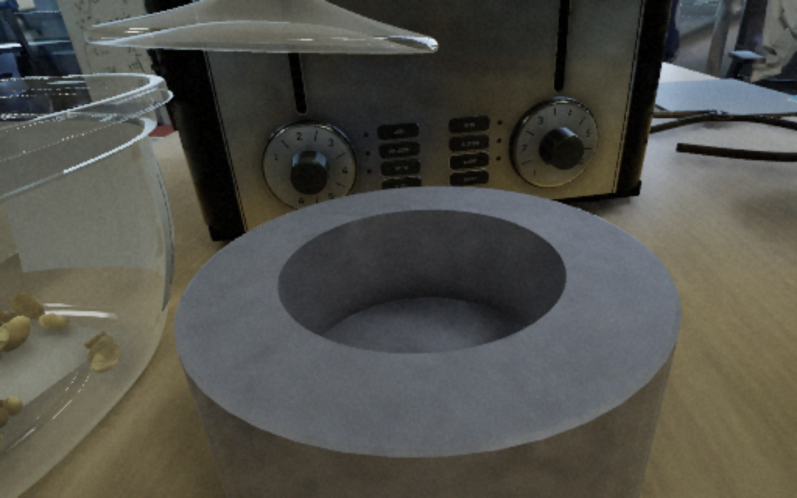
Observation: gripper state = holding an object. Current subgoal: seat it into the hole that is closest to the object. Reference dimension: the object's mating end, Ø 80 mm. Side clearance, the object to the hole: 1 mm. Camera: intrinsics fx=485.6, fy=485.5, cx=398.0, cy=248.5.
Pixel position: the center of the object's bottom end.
[275, 48]

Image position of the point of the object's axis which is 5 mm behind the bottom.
[273, 25]

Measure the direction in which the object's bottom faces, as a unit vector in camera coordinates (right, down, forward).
[-0.03, 0.92, 0.39]

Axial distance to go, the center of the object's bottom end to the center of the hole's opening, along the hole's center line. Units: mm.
60 mm

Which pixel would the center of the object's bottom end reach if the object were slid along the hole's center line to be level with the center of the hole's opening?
[310, 263]

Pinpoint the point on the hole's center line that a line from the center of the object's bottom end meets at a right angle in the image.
[407, 40]

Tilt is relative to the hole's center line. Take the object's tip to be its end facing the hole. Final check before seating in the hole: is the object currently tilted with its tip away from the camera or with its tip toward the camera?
It is tilted with its tip 3° toward the camera.

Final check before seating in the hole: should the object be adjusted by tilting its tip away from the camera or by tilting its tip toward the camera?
It should be adjusted by tilting its tip 3° away from the camera.

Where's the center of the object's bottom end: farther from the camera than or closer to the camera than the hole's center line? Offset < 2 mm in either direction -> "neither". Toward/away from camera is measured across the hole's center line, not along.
Farther

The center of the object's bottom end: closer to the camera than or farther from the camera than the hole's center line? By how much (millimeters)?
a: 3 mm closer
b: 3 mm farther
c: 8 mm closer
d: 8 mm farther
d
